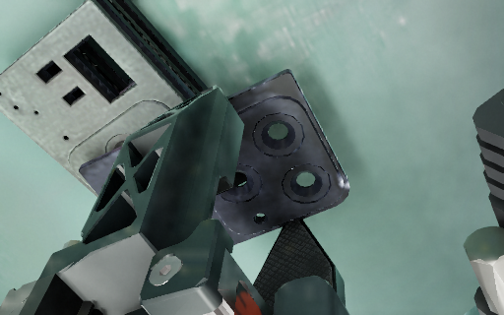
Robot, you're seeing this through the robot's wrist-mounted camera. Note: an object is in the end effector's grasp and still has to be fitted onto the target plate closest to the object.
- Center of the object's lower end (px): (219, 180)
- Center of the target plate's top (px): (147, 172)
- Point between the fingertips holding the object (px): (269, 158)
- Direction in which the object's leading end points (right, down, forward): [0.02, -0.55, 0.84]
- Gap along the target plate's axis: 4.3 mm
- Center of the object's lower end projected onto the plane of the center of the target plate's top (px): (220, 172)
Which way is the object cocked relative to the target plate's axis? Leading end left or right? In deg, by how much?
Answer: Left, 1°
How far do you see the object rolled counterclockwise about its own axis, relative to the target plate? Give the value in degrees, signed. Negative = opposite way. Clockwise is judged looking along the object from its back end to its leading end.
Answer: -9
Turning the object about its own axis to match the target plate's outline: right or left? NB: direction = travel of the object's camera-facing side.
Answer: Left
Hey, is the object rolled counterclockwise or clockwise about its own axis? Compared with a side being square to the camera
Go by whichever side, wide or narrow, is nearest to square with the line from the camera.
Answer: Counterclockwise
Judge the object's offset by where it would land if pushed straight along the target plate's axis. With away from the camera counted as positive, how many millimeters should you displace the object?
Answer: 7.8 mm
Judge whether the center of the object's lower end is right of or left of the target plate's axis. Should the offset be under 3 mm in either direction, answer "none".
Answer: Right
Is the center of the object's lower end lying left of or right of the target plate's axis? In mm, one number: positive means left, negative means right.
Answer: -23.2
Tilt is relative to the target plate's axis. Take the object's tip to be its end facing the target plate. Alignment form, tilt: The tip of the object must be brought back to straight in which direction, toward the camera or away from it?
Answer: The tip must be brought back 2° toward the camera.
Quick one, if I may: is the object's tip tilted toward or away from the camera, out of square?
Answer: Away
